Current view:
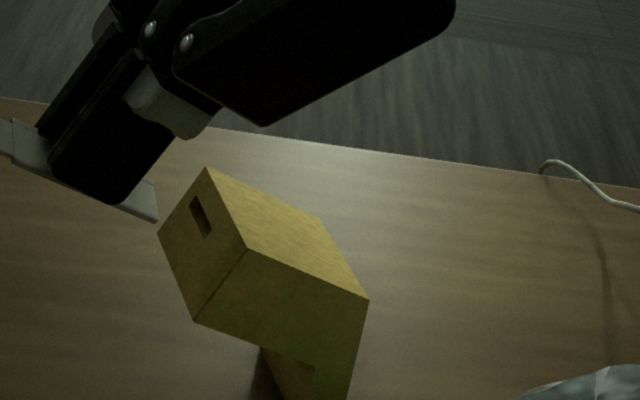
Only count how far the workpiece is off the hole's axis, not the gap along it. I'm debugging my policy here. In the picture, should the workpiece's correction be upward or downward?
Upward

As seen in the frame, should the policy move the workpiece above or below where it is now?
Above

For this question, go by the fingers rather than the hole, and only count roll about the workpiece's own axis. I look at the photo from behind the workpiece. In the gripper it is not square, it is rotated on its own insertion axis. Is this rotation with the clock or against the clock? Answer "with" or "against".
with

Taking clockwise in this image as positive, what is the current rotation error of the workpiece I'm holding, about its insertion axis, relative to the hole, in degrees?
+13°

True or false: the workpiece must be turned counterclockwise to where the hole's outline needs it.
True

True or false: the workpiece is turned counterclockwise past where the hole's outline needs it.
False

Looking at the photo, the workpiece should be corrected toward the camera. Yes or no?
No
